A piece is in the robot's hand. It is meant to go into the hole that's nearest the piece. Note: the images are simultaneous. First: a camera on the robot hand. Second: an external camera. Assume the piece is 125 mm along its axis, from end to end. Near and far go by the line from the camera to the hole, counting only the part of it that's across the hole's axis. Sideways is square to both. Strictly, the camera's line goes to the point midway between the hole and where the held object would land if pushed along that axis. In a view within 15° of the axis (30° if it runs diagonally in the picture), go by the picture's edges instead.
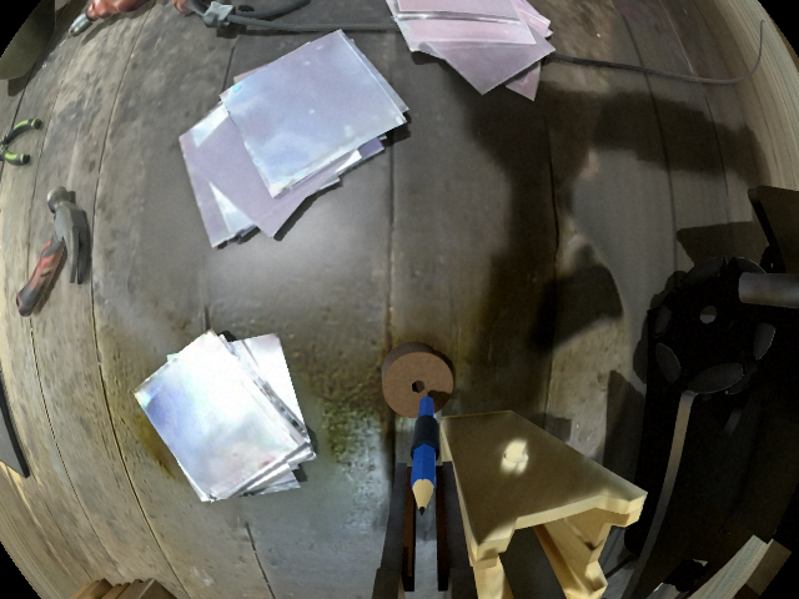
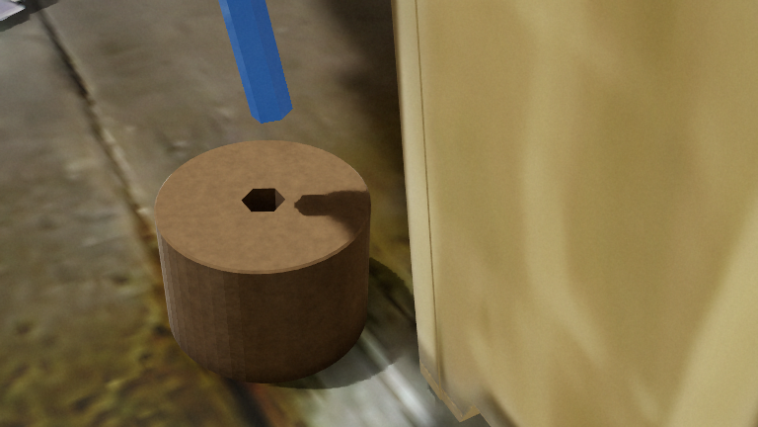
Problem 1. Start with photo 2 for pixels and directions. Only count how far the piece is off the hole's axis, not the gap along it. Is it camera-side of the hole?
Yes.

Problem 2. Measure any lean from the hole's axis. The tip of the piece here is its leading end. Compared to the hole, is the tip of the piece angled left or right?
Right.

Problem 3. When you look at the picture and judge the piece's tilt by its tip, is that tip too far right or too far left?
The tip is too far right.

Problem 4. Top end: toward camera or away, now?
away

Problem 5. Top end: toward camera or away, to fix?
toward
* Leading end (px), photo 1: (427, 402)
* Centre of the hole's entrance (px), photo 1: (418, 386)
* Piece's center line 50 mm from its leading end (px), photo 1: (426, 428)
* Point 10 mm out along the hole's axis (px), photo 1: (420, 391)
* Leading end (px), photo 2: (272, 112)
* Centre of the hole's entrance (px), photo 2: (263, 199)
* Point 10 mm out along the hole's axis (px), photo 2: (261, 165)
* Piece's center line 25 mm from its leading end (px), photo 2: (244, 9)
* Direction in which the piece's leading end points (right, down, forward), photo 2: [0.17, 0.79, 0.59]
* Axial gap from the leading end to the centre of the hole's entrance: 25.3 mm
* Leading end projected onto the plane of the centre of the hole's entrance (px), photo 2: (275, 202)
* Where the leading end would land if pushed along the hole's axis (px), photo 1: (421, 389)

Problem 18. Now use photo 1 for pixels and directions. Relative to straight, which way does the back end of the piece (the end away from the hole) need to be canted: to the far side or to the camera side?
Far side
